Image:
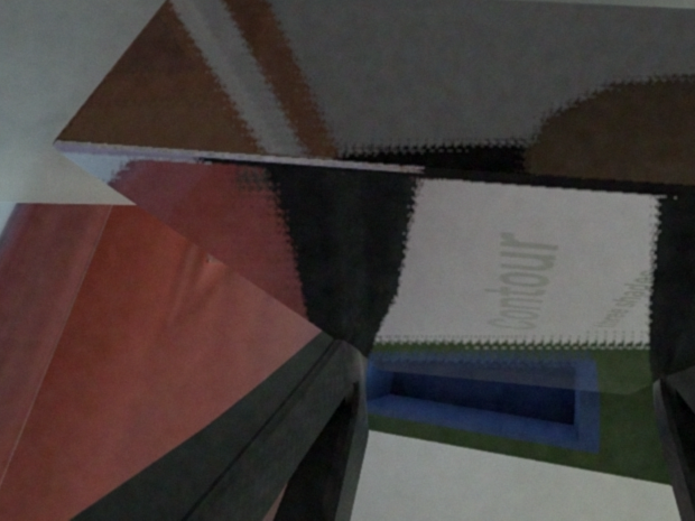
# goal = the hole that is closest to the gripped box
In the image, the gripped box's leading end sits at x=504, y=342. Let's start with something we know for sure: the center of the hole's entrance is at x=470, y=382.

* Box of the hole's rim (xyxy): [360, 330, 581, 442]
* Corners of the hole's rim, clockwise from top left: x=376, y=330, x=581, y=360, x=578, y=442, x=360, y=404
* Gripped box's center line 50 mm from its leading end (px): x=507, y=284

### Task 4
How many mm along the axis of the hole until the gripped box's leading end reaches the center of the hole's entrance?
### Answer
Hard to tell when looking along the axis: probably 22 to 38 mm. A side view would help.
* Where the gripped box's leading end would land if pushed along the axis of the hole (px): x=512, y=341

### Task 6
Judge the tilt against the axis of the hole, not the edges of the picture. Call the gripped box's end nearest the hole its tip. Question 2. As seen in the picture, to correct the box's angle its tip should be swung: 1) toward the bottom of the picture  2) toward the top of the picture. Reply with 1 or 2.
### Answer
2

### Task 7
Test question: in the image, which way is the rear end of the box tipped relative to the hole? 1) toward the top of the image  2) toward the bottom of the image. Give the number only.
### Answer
1

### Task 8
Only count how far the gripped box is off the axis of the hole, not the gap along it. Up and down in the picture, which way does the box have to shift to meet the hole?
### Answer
Down

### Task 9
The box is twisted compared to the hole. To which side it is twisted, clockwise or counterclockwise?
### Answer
Counterclockwise

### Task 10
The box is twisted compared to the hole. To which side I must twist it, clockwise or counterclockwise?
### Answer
Clockwise

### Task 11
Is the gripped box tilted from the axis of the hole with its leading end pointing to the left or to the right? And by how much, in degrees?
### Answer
Left, 6°
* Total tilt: 11°
